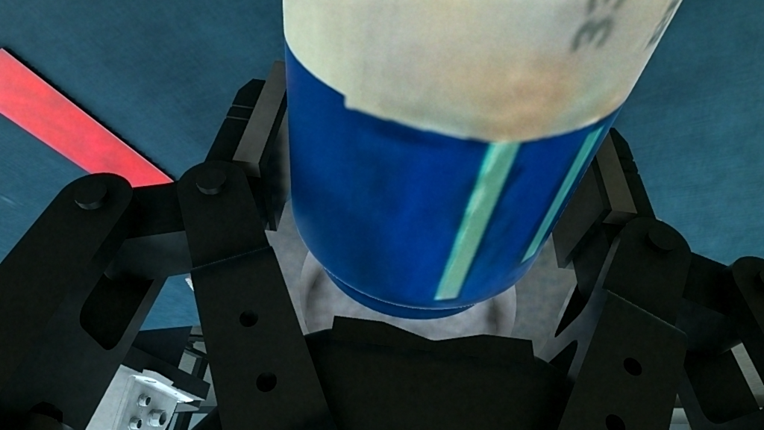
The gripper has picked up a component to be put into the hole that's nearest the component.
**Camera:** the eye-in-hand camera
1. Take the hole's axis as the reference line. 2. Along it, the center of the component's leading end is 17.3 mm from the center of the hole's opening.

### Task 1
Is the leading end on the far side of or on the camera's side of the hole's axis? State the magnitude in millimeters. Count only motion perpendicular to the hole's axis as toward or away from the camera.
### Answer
far side, 6 mm
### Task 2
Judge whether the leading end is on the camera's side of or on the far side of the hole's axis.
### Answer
far side
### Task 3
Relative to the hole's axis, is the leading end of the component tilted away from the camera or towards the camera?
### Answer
towards
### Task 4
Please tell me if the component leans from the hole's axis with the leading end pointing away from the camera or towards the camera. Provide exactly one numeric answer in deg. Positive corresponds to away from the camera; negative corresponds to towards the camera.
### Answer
-11
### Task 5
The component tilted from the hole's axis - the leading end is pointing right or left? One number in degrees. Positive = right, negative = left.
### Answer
-1
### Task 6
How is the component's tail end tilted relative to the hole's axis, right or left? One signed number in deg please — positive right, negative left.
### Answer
1
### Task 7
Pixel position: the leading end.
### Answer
(409, 238)
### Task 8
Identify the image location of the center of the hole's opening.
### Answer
(408, 283)
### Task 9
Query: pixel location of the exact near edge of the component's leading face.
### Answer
(391, 316)
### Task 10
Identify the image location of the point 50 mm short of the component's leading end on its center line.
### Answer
(446, 80)
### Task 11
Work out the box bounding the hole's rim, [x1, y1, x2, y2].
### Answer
[299, 196, 516, 397]
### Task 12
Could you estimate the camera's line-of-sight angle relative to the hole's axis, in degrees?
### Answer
26°
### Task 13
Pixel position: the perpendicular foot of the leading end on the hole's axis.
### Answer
(415, 256)
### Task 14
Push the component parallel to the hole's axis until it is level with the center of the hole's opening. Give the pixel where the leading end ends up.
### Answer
(403, 265)
